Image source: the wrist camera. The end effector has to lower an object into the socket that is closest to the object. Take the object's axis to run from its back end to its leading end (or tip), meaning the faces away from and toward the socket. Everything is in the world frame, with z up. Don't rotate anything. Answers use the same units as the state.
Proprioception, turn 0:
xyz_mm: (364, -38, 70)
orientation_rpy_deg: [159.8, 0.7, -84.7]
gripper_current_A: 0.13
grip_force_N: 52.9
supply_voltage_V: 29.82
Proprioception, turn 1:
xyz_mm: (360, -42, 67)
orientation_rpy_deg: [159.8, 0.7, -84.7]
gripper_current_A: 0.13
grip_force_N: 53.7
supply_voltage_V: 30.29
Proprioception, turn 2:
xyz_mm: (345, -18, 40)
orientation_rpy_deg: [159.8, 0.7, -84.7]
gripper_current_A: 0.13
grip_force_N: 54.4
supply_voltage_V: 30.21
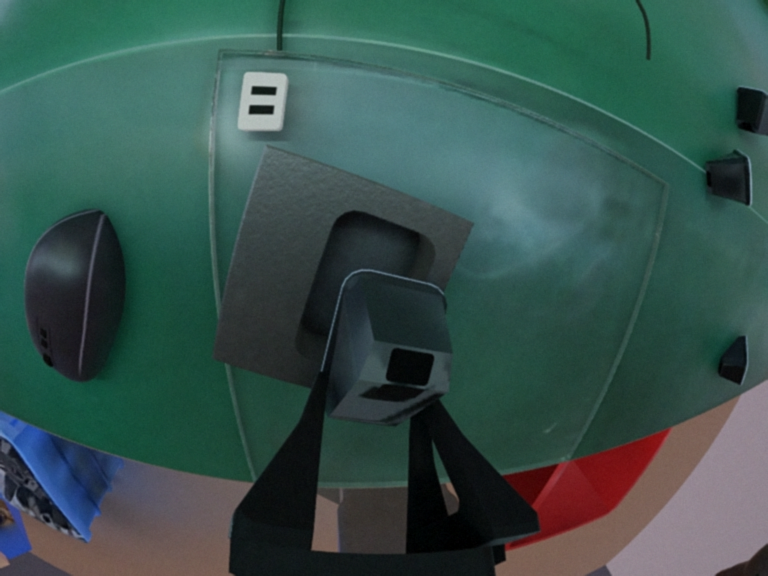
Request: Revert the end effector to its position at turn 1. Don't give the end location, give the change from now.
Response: (15, -24, 27)
